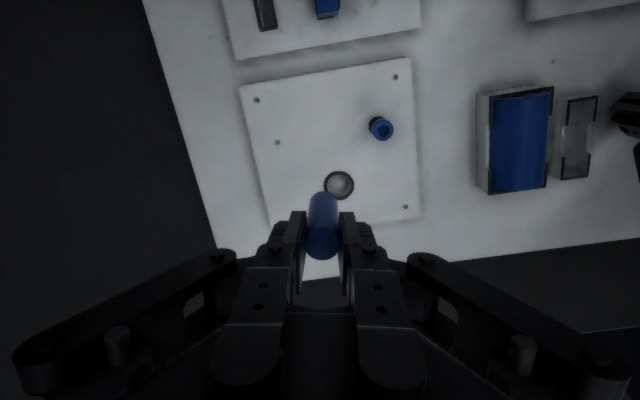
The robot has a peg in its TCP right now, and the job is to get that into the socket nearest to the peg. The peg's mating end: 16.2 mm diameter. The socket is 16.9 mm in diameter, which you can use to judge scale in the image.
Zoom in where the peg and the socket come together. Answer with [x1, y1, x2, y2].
[250, 120, 400, 270]
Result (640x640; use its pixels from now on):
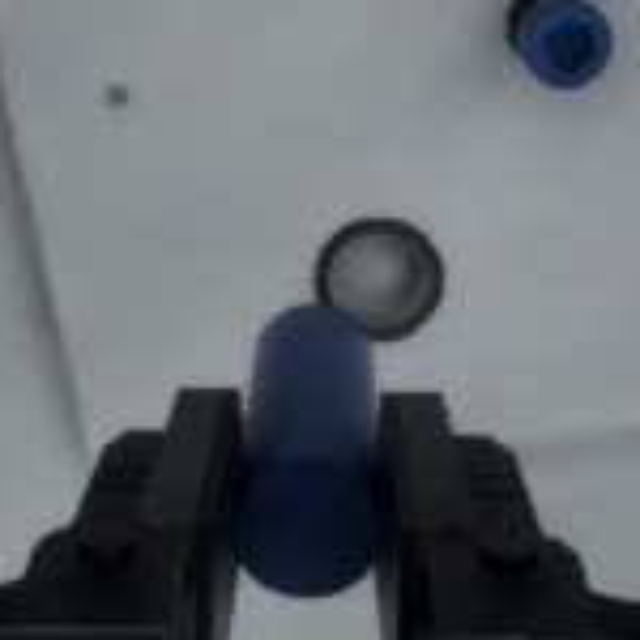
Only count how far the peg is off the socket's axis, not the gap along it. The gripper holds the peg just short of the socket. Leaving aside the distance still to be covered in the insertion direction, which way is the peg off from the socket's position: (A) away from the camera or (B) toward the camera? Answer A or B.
B
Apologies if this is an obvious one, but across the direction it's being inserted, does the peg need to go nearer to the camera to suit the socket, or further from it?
further
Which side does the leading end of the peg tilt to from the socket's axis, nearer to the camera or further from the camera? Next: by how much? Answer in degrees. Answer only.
1° further
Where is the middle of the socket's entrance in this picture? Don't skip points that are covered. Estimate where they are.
(379, 281)
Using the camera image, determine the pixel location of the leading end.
(313, 359)
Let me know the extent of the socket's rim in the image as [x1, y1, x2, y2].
[328, 233, 430, 329]
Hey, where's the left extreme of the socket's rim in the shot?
(328, 284)
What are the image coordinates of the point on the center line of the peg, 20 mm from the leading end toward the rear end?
(311, 416)
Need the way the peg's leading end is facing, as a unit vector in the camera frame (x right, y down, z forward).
[0.03, -0.34, 0.94]
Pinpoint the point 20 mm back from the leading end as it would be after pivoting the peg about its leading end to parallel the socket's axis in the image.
(313, 420)
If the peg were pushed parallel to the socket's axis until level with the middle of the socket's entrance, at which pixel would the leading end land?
(314, 249)
